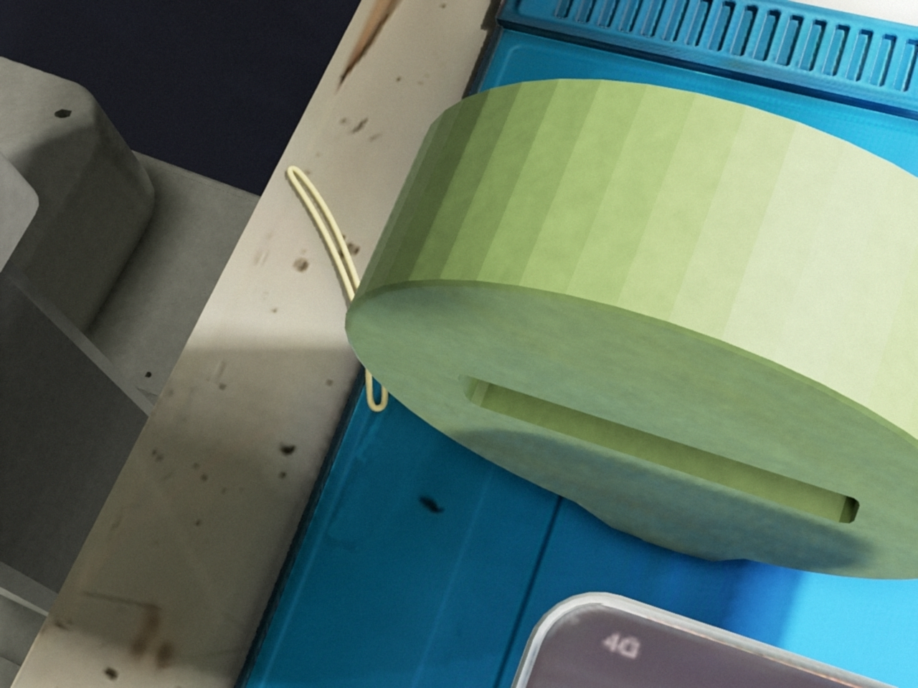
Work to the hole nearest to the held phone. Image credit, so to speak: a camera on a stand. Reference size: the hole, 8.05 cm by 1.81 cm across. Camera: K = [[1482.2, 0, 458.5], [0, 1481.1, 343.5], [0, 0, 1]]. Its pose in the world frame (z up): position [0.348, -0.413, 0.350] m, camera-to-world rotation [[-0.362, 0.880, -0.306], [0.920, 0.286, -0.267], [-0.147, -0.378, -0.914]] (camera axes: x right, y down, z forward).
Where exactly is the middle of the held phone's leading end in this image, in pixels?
(758, 646)
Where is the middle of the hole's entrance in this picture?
(652, 448)
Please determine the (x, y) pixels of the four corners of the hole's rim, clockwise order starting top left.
(455, 371), (861, 500), (852, 526), (468, 403)
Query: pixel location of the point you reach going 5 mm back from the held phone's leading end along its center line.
(750, 673)
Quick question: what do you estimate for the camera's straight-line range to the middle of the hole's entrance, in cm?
29.2 cm
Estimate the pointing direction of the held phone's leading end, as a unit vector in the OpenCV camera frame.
[0.35, -0.88, 0.33]
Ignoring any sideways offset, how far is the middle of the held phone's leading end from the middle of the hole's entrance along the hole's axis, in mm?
32.7 mm
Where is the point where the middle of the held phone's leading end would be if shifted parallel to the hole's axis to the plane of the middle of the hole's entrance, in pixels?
(813, 475)
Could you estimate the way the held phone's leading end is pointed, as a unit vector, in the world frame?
[-1.00, -0.01, -0.02]
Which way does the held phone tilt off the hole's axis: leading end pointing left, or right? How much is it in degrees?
Left, 0.6°
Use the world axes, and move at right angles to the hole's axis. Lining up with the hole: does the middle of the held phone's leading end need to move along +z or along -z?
-z
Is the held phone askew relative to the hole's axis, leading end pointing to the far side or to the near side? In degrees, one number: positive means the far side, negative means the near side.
1.3
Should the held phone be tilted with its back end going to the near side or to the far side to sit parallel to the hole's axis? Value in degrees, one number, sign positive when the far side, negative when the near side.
1.3
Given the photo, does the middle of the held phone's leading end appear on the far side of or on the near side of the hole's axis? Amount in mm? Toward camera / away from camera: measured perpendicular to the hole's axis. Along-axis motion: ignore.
Near side, 16.9 mm
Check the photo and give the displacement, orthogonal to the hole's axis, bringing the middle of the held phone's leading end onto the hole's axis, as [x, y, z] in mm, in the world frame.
[0.0, -30.8, -14.6]
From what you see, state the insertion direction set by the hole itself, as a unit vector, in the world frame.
[-1.00, 0.00, 0.00]
